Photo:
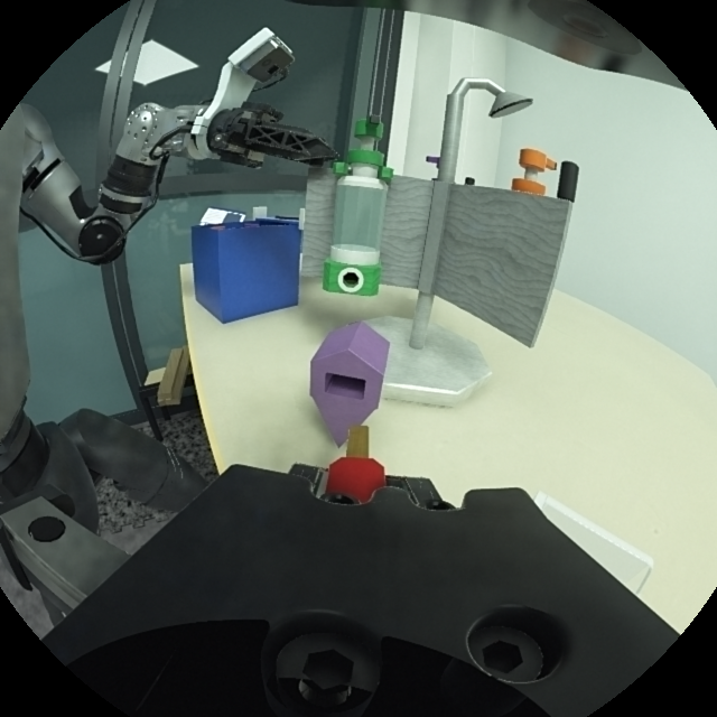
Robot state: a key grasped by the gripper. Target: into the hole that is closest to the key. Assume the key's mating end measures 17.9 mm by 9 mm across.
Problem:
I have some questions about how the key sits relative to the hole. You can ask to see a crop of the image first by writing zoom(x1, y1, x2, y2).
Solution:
zoom(240, 300, 490, 550)
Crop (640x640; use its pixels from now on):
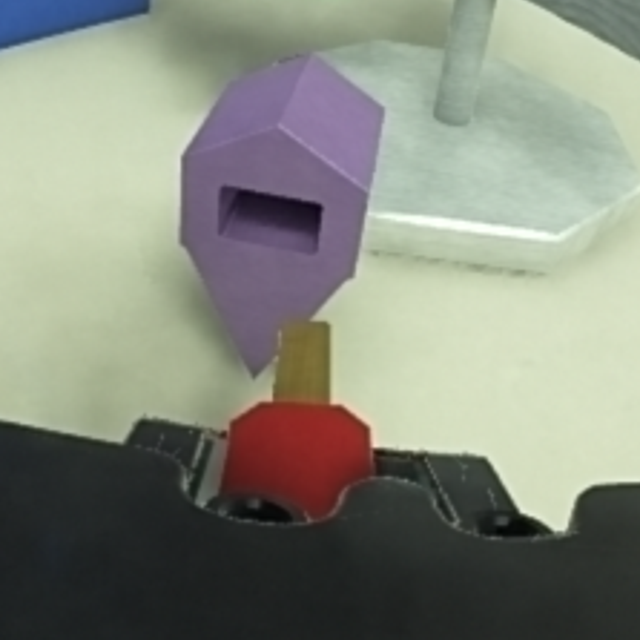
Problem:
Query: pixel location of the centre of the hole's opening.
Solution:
(268, 220)
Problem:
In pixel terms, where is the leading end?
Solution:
(306, 323)
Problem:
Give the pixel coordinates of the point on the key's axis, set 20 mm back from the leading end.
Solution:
(302, 389)
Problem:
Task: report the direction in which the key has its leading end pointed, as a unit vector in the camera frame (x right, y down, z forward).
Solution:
[0.03, -0.32, 0.95]
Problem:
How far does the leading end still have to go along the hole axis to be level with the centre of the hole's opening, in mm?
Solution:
33.5 mm
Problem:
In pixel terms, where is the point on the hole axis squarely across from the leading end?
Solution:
(230, 319)
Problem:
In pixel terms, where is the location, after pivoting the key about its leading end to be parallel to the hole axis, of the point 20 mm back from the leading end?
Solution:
(284, 403)
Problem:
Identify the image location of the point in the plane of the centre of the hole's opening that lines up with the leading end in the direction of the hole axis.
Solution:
(332, 222)
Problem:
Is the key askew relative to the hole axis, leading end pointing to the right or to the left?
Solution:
Left
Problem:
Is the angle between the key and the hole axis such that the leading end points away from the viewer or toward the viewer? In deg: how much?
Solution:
11° away
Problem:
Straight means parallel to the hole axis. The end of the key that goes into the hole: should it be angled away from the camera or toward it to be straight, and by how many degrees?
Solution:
Toward the camera, 11°
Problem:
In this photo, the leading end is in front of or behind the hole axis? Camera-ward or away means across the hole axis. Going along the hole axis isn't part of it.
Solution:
In front
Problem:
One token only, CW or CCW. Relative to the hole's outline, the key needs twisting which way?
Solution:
CW
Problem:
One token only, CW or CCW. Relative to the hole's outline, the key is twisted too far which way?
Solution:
CCW
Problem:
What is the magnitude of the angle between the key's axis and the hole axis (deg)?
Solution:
13
